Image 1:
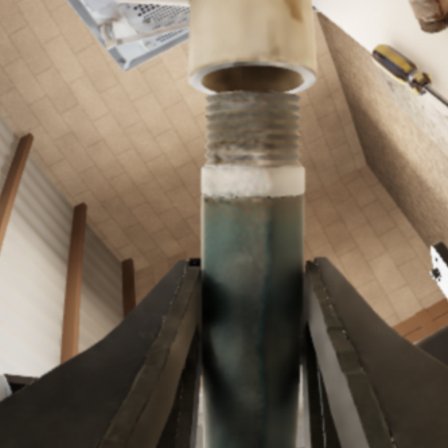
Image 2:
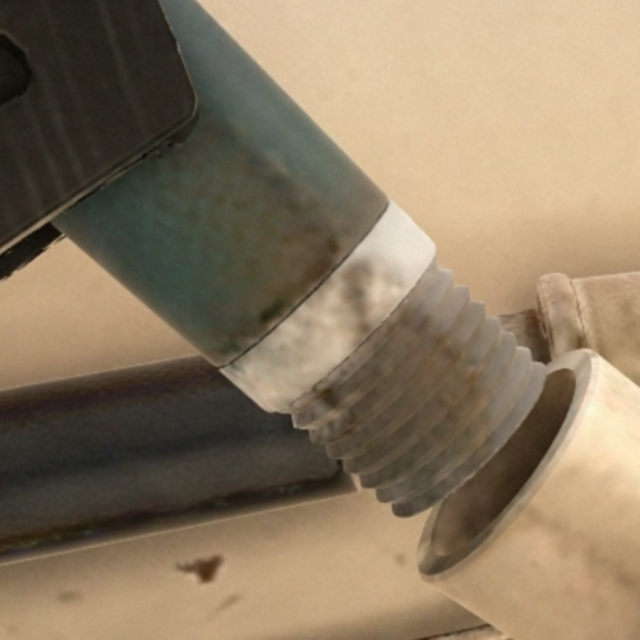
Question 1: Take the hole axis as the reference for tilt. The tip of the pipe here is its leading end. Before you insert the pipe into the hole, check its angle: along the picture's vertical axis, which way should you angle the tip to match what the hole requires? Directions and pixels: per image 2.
Up
